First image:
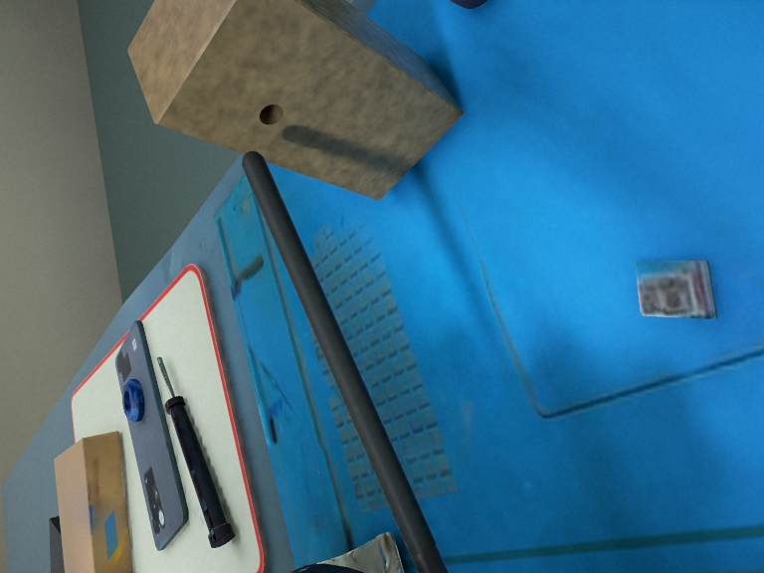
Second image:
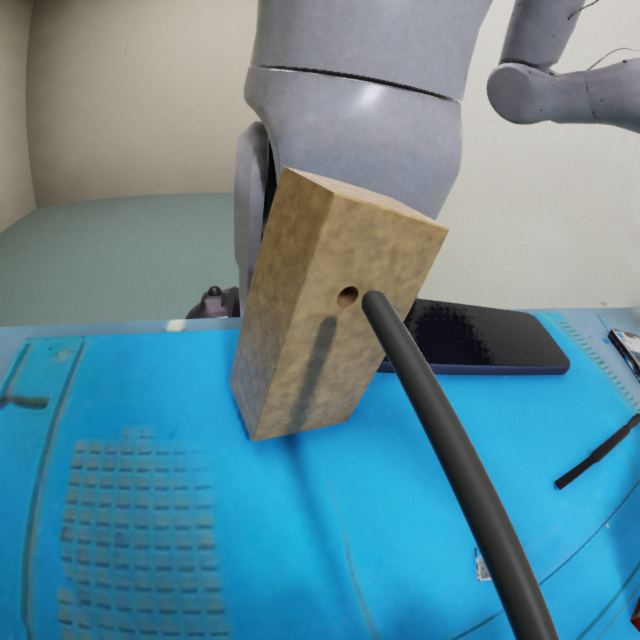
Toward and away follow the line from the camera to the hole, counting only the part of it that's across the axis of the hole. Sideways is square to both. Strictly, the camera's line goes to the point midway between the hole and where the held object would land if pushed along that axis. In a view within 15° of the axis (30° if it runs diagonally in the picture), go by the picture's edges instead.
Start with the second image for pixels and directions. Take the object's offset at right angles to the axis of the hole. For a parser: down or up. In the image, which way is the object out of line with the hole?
up
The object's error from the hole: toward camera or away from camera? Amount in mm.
Toward camera, 10.0 mm.
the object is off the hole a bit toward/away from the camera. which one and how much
toward, 10.0 mm
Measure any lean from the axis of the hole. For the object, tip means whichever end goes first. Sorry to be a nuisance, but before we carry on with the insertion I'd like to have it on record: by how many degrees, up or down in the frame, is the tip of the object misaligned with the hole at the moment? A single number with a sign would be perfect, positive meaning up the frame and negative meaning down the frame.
+12°
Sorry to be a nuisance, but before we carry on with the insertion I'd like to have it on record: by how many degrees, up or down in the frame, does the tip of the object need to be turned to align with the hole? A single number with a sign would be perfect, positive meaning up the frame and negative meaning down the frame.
-12°
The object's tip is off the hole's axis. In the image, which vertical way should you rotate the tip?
Down
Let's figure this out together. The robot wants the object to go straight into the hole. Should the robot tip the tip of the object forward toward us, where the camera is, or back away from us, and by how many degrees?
Forward toward us, 3 degrees.
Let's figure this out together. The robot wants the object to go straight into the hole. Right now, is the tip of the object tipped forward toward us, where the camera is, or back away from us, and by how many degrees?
Back away from us, 3 degrees.
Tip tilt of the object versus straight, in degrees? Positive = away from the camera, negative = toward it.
+3°
